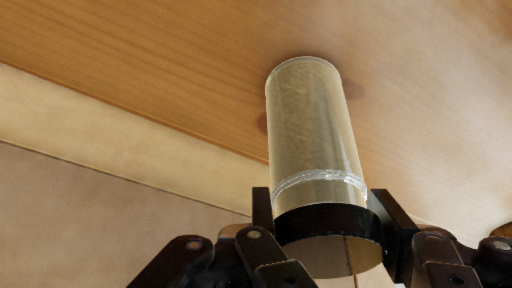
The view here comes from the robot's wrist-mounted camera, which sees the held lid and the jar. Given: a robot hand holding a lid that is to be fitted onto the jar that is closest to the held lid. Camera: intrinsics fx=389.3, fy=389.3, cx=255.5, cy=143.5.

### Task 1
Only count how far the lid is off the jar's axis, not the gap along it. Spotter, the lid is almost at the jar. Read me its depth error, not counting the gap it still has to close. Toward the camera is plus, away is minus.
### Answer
+11.1 mm
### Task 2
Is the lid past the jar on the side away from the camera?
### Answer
No
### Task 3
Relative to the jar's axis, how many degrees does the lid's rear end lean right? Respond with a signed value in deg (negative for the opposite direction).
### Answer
-1
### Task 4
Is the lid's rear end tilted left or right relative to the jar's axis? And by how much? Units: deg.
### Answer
left, 1 degree
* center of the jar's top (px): (322, 224)
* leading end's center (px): (323, 230)
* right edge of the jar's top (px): (369, 219)
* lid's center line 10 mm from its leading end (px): (326, 253)
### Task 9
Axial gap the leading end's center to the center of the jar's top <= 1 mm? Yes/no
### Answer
no
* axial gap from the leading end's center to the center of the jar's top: 7.9 mm
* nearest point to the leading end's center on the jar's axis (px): (324, 241)
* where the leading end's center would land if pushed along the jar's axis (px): (321, 212)
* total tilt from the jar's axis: 1 degree
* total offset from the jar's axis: 11.2 mm
